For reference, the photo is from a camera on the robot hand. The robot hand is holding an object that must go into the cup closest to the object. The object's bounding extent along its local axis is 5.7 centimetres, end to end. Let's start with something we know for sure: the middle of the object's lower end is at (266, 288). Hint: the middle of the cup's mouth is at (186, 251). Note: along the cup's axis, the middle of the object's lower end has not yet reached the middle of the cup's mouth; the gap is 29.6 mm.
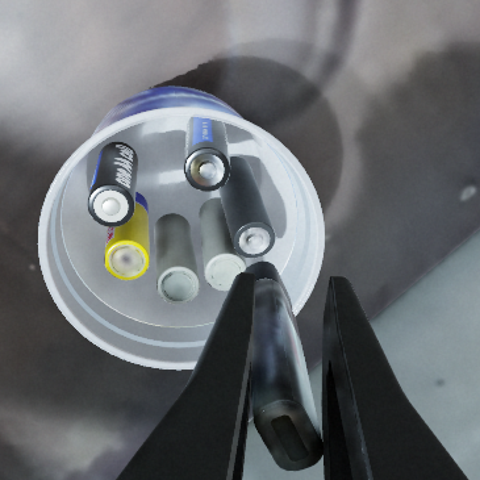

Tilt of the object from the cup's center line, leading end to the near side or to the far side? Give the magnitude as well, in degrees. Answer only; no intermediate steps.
0°
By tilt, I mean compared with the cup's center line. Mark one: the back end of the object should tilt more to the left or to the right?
right
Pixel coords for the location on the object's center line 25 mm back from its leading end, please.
(275, 342)
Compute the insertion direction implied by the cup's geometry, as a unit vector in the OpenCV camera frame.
[-0.17, -0.46, 0.87]
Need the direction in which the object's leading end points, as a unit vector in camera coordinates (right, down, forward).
[-0.08, -0.48, 0.88]
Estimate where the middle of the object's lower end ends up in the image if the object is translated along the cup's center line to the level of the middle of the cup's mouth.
(250, 242)
